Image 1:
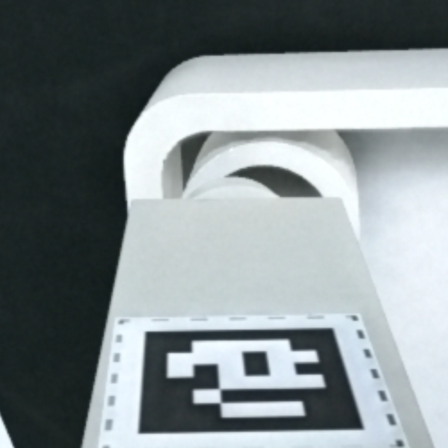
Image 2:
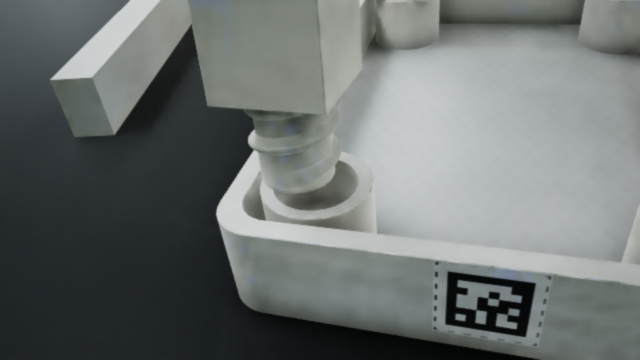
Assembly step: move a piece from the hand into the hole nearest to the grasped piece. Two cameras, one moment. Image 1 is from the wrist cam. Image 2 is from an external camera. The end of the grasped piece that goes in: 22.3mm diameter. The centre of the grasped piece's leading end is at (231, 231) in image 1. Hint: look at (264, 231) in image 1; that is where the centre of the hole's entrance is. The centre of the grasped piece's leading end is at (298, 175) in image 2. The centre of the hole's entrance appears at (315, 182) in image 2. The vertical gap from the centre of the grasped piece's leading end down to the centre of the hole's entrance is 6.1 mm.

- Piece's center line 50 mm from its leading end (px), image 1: (240, 373)
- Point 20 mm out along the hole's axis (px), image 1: (257, 277)
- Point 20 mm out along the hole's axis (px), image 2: (307, 122)
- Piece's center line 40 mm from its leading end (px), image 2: (282, 30)
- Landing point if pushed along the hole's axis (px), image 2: (301, 193)
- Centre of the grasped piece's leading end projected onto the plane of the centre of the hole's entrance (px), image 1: (234, 218)

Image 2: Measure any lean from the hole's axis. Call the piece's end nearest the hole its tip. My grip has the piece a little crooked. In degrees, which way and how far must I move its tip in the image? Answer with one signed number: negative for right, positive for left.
-2.2°

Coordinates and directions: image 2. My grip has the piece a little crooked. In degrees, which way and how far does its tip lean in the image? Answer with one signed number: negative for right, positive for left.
2.2°

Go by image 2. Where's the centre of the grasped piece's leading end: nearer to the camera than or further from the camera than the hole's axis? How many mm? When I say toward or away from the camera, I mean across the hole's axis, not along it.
Nearer, 3.9 mm

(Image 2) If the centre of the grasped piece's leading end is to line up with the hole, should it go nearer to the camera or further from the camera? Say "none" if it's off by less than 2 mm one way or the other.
Further

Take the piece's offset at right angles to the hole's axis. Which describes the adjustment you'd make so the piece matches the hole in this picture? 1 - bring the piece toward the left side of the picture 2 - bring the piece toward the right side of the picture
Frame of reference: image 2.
2

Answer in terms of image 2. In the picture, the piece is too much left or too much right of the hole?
Too much left

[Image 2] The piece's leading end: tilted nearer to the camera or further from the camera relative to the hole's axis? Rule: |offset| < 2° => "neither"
Nearer

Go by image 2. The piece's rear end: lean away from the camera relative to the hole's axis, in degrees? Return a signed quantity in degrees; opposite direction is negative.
6.0

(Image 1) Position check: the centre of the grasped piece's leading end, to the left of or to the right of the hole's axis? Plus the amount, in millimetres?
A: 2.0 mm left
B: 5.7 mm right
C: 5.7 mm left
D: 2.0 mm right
C

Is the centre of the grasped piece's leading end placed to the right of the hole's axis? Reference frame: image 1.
No
